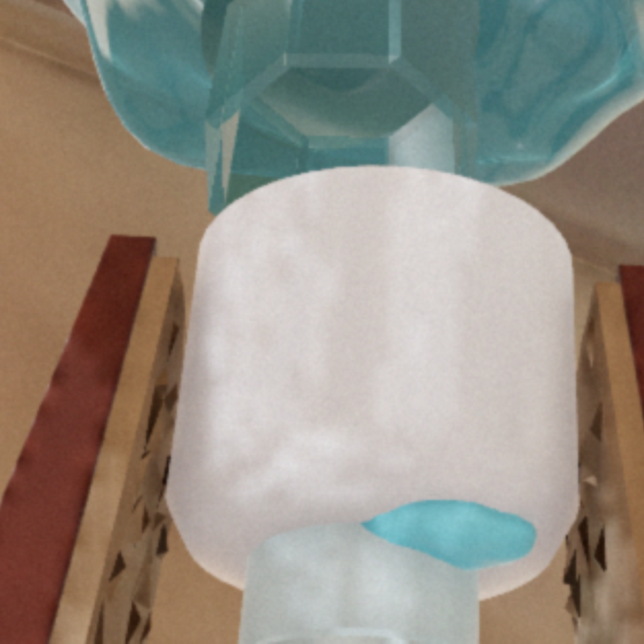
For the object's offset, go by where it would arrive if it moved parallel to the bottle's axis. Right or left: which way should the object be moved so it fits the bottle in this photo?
left

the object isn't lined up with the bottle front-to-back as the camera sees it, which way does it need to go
forward, toward the camera

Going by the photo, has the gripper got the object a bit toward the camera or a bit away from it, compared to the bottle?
A bit away from the camera, 2.1 mm.

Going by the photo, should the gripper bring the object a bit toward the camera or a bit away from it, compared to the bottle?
A bit toward the camera, 2.1 mm.

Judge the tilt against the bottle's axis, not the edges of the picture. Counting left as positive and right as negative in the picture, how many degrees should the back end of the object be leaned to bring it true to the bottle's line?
-2°

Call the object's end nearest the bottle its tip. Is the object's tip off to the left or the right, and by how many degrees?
The right, 2°

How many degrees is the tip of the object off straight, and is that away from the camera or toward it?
20°, toward the camera
